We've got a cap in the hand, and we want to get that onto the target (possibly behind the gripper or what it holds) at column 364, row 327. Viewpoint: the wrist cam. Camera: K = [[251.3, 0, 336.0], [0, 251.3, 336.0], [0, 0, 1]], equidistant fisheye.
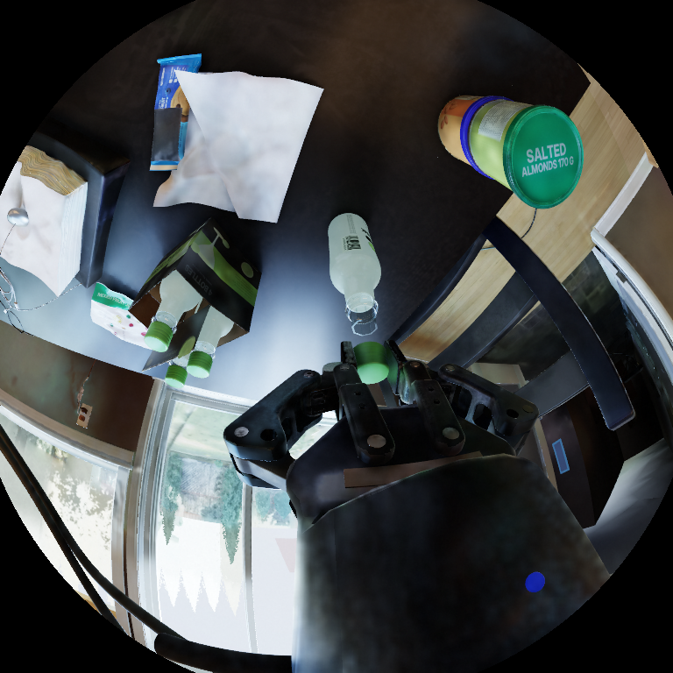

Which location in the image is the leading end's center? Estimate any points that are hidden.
[367, 353]

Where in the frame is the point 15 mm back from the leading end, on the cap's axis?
[370, 370]

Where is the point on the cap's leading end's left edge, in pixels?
[349, 356]

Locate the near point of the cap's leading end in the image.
[366, 341]

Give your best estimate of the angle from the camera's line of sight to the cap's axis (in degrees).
50°

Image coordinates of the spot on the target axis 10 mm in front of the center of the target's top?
[366, 337]

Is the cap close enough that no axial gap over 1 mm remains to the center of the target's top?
No

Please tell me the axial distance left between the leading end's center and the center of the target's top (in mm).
26.0 mm

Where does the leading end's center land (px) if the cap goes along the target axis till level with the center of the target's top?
[363, 324]

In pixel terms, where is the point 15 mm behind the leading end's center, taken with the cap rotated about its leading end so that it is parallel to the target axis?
[370, 372]

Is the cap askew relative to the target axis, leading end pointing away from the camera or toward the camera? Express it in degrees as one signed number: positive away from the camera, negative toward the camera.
6

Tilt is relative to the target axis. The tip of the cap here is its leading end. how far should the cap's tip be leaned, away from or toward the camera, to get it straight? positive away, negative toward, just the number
-6°

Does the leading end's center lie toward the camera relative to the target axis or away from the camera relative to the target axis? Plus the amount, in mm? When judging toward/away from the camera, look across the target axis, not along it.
Toward, 3.3 mm

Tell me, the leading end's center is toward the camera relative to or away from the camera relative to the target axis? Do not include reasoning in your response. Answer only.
Toward

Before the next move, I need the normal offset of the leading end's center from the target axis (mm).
3.3 mm
